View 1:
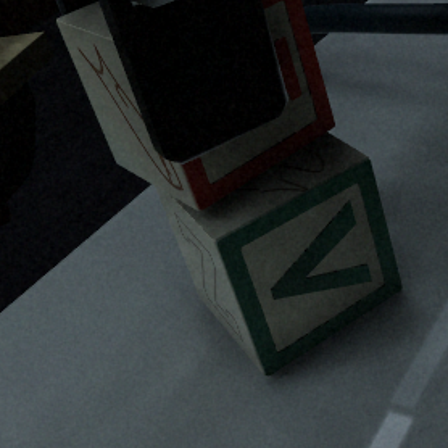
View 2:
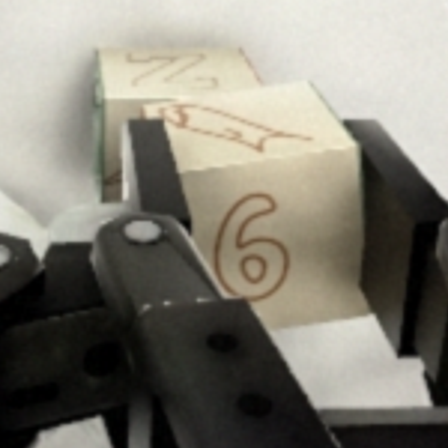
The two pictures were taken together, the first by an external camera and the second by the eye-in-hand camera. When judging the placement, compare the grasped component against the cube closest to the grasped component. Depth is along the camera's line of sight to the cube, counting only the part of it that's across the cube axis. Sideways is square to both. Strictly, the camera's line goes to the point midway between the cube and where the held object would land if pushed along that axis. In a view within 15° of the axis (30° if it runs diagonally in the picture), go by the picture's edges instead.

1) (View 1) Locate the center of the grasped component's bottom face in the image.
(224, 145)
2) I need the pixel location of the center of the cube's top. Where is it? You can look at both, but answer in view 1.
(256, 165)
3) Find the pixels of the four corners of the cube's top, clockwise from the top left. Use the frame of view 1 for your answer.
(147, 173), (288, 106), (372, 156), (214, 242)
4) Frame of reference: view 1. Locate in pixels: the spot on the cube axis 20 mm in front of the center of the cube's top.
(223, 64)
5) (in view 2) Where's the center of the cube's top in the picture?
(183, 172)
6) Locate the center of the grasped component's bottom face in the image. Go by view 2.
(233, 167)
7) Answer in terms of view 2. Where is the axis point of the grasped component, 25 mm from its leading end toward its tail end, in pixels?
(261, 233)
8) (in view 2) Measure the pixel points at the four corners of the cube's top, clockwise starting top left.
(101, 96), (272, 95), (262, 244), (99, 245)
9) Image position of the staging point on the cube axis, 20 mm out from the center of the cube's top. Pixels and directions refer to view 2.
(199, 223)
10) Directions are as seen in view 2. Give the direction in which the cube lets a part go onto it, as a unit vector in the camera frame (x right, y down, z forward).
[-0.01, -0.29, 0.96]
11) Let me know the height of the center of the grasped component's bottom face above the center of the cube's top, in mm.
1.7 mm
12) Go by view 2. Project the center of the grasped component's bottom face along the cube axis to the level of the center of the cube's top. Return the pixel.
(231, 163)
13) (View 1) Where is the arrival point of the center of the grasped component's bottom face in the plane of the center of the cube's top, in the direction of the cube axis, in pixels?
(227, 153)
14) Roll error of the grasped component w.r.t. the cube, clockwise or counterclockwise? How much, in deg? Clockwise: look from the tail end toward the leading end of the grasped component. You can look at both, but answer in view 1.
counterclockwise, 9°
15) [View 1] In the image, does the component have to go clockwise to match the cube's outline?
Yes.
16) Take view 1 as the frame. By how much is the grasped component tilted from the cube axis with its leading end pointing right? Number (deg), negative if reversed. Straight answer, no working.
0
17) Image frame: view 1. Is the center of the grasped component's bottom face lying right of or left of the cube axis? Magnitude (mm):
left, 4.1 mm
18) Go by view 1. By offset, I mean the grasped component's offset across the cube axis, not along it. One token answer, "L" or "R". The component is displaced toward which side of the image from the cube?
L
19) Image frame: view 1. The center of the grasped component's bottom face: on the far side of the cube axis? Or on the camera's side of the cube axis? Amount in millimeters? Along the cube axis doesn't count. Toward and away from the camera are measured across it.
far side, 7.9 mm
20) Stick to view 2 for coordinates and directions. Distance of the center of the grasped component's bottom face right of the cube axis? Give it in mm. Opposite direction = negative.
8.8
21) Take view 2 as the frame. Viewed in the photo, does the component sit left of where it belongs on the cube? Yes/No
No
